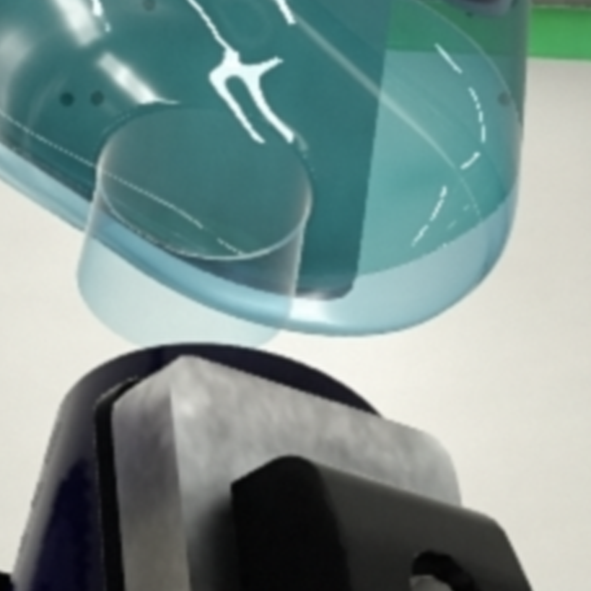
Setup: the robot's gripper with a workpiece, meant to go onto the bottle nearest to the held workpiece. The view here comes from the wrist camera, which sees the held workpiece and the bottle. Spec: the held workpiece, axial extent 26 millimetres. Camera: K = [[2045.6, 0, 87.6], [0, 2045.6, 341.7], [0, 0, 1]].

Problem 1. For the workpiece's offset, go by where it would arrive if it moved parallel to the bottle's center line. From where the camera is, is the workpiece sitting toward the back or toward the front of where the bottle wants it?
front
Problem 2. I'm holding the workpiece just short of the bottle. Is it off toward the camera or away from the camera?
It's off toward the camera.
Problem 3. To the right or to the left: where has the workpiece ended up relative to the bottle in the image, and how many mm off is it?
To the right, 4.8 mm
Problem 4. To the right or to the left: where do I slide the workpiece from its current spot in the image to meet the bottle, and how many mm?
To the left, 4.8 mm
